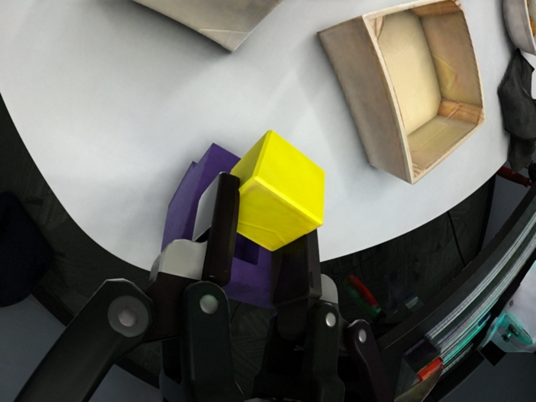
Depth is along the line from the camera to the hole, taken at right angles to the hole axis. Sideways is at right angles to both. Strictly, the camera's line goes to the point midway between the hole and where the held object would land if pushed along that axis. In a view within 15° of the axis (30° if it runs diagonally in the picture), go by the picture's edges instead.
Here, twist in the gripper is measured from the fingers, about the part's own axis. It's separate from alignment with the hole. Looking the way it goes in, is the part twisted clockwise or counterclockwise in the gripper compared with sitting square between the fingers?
It's twisted clockwise in the gripper.

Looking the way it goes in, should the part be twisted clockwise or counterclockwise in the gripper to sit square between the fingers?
It should be twisted counterclockwise in the gripper.

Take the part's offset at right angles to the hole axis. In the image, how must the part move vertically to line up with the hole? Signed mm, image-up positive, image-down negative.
-2.3 mm

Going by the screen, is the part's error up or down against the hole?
The error is up on the screen.

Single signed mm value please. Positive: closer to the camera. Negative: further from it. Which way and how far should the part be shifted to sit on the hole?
-2.3

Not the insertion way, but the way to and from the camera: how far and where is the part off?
2.3 mm too close to the camera

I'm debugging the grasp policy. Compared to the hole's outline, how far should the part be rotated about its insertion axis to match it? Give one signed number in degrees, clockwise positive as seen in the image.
-7.3°

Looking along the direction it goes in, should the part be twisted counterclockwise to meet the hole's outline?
Yes.

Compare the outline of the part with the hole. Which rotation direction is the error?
Clockwise
